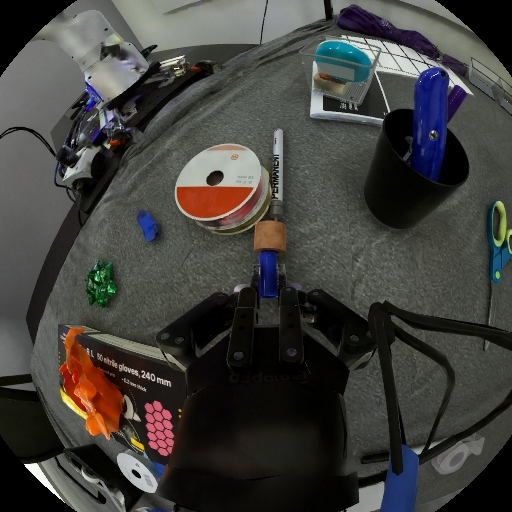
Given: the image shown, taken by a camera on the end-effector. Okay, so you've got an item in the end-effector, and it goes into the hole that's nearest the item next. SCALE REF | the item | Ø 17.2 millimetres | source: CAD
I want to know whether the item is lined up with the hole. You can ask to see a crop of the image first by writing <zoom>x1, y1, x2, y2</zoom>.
<zoom>210, 230, 310, 330</zoom>
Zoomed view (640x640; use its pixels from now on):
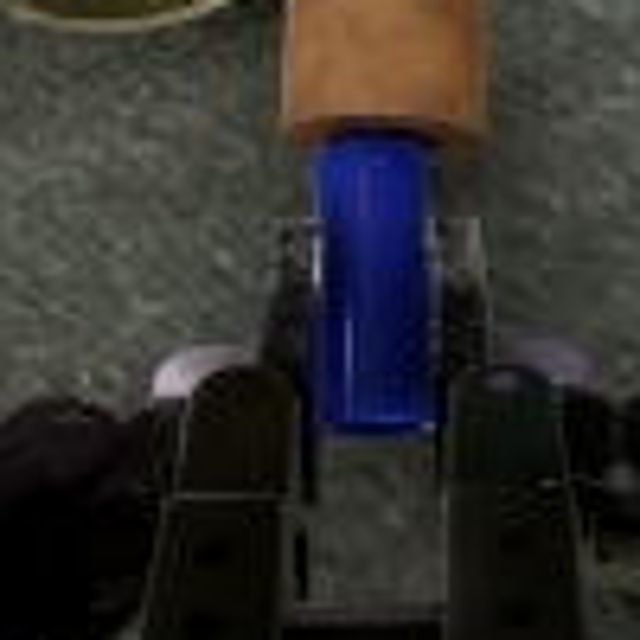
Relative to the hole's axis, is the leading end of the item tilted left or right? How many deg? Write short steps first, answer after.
Leading end at [369, 155]
30 mm back along its center line: [376, 356]
If it were straight, that would be at [362, 359]
The difference has a component of 13.7 px right
At about 7.06 px/mm, that's 13.7 / 7.06 = 1.9 mm
Its tail end leans asin(1.9 / 30) = 4° that way, so its leading end points left
Final answer: Left, 4°
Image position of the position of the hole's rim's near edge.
[384, 126]
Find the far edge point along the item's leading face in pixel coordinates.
[369, 174]
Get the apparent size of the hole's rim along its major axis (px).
124 px
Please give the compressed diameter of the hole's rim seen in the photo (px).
32 px
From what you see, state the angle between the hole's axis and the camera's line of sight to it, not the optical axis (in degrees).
75°
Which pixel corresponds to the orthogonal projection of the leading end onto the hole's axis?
[383, 152]
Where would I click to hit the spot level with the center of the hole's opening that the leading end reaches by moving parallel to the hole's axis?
[369, 145]
